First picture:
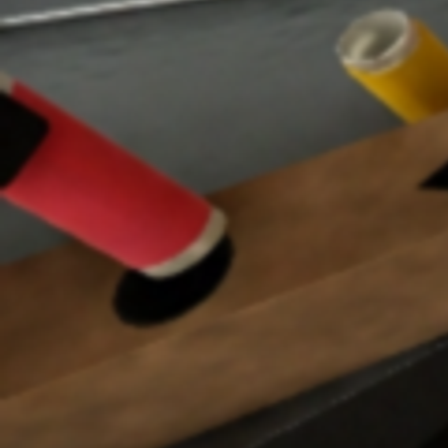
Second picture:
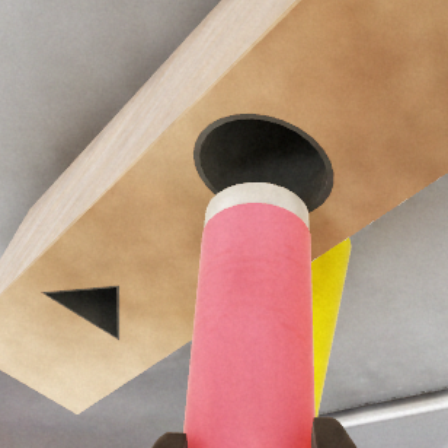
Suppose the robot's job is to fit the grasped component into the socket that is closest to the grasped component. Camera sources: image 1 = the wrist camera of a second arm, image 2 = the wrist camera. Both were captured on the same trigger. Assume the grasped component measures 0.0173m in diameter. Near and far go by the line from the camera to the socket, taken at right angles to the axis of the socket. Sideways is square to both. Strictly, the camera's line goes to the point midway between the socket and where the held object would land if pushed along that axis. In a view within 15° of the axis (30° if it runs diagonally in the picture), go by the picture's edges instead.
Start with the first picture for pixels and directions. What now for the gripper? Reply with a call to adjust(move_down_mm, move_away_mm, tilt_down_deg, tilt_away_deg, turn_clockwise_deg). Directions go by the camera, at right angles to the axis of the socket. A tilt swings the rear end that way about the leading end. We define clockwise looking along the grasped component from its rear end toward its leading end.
adjust(6.4, 0.4, 2, -12, 0)
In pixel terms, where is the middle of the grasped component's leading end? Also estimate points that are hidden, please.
(187, 243)
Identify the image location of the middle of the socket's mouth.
(174, 275)
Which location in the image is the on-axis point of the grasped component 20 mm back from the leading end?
(111, 198)
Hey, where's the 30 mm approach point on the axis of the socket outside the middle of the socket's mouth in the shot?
(69, 222)
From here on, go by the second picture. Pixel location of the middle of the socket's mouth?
(262, 168)
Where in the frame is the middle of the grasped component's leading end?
(257, 215)
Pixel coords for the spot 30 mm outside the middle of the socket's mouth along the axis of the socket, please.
(212, 320)
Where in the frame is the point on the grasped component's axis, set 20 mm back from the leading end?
(253, 319)
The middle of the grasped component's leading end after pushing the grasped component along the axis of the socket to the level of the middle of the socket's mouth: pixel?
(263, 195)
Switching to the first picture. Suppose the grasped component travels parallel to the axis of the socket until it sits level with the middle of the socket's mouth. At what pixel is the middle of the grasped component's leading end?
(201, 251)
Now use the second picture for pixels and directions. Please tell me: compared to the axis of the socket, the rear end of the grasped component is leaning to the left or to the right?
Right
